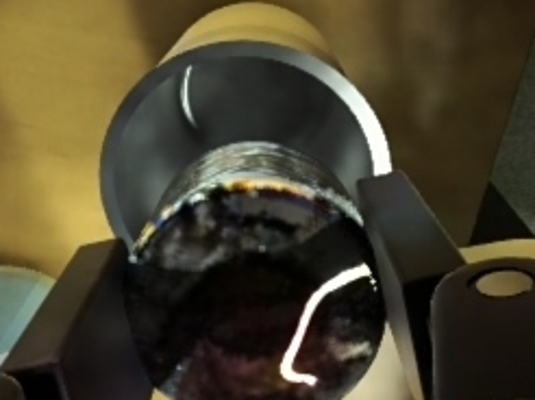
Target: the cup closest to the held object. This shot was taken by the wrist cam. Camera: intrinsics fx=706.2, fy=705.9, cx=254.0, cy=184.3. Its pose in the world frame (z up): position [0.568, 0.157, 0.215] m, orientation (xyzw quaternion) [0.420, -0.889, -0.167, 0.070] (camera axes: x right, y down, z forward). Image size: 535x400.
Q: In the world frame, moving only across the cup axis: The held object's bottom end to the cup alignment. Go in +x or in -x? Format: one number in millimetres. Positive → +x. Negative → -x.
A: 5.3
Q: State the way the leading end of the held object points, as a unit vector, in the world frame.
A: [-0.08, 0.08, -0.99]
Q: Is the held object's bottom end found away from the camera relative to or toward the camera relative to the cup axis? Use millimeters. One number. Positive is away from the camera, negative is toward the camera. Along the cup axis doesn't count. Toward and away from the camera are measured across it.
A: 4.7
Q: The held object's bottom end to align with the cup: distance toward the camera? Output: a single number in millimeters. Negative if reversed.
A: 4.7
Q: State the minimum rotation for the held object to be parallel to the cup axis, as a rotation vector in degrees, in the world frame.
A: [-5, -4, 0]
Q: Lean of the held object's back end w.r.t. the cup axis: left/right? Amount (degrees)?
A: 0 degrees
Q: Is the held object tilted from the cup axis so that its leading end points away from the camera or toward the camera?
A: Away
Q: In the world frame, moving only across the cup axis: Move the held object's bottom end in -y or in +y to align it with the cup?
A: -y
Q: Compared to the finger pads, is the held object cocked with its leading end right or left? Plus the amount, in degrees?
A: Left, 1 degree
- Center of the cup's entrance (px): (244, 185)
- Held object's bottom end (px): (256, 244)
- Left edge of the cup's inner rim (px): (114, 178)
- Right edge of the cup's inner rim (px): (374, 192)
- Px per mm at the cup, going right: 5.0
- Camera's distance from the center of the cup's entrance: 14.0 cm
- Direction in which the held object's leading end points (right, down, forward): [0.00, -0.25, 0.97]
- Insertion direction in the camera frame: [0.02, -0.36, 0.93]
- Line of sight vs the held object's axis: 19 degrees
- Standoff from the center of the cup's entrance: 16.9 mm
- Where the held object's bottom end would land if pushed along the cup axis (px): (257, 207)
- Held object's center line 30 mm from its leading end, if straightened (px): (253, 338)
